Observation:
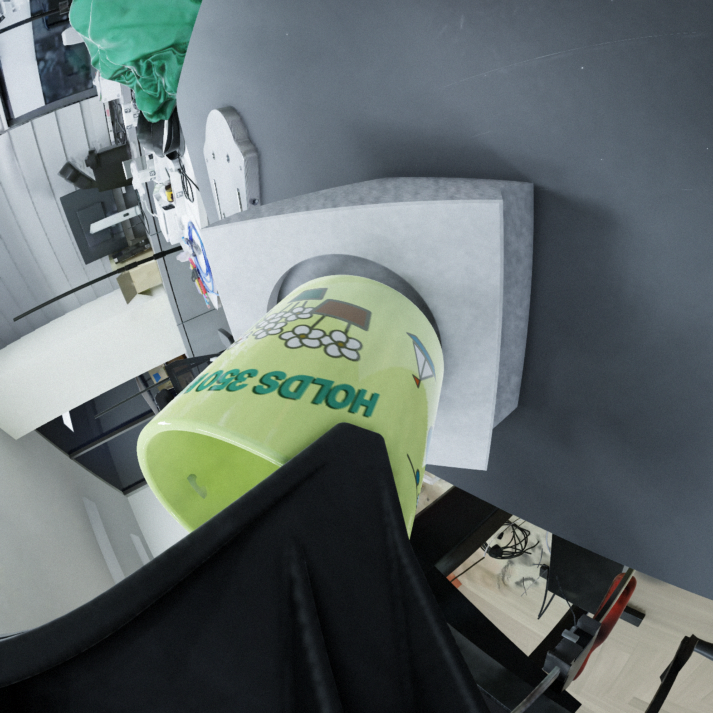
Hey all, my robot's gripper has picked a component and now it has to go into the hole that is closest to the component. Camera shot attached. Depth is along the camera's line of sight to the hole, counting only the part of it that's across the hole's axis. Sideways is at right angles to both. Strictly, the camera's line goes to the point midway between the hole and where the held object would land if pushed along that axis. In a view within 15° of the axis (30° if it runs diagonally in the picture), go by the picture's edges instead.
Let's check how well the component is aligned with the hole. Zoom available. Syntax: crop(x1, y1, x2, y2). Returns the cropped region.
crop(210, 190, 560, 540)
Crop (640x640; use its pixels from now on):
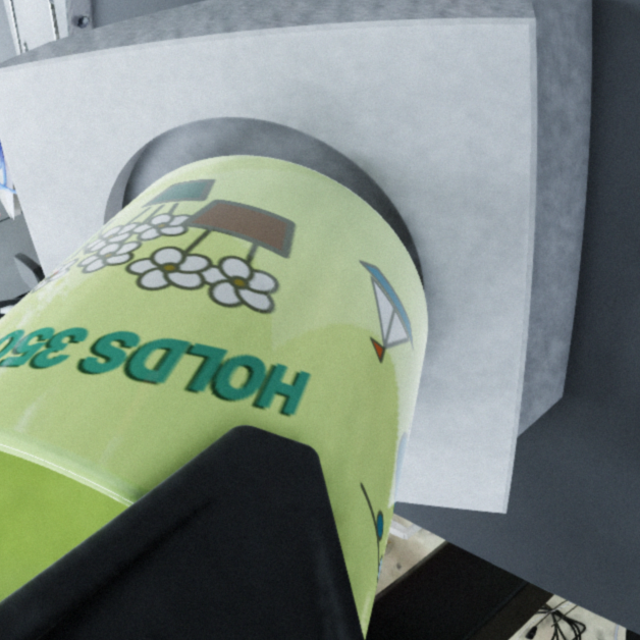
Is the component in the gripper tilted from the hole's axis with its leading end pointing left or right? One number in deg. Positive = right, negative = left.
-1
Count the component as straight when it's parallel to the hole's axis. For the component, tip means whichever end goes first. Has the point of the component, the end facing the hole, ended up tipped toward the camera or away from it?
Away from it
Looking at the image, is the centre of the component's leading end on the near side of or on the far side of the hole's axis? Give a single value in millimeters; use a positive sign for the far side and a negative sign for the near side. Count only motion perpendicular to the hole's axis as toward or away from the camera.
0.9
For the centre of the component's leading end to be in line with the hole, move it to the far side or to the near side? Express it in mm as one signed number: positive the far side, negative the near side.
-0.9
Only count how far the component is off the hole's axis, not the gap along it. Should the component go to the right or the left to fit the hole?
It should go to the left.
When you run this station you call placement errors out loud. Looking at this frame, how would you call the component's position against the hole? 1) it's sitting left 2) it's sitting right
2
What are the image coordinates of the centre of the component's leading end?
[262, 309]
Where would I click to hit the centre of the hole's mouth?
[251, 281]
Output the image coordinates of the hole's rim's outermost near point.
[334, 148]
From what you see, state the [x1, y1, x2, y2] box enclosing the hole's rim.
[103, 117, 423, 409]
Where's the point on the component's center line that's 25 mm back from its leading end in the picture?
[229, 367]
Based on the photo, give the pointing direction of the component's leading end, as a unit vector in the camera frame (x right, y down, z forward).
[0.29, -0.52, 0.80]
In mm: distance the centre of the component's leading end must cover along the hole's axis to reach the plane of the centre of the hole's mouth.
6.1 mm
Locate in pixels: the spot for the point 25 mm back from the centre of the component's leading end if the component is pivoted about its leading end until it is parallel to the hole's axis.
[225, 370]
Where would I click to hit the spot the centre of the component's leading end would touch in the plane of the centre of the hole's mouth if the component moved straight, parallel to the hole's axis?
[270, 296]
